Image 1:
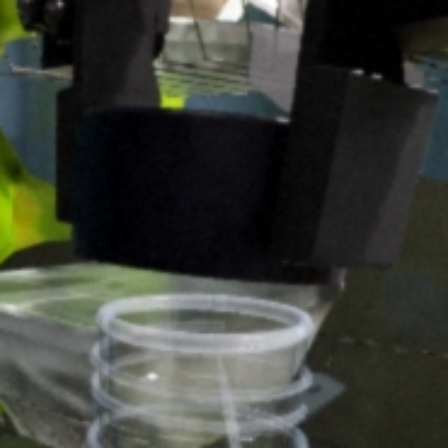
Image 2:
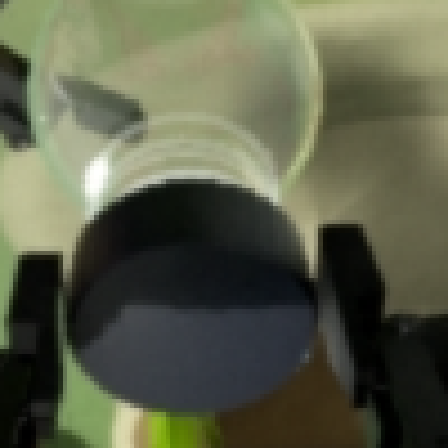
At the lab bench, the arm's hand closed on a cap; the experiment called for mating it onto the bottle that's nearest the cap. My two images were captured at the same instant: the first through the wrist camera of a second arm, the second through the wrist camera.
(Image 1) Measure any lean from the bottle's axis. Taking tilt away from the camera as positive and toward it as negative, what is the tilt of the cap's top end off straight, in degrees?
+2.9°
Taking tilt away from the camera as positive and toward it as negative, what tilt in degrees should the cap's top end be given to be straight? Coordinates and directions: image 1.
-2.9°
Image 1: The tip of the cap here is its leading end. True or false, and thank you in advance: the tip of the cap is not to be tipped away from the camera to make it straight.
False
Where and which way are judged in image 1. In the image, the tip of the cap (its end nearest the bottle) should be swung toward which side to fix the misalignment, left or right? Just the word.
right
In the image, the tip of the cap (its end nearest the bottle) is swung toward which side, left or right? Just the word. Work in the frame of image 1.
left
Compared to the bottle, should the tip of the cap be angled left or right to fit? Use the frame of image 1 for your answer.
Right.
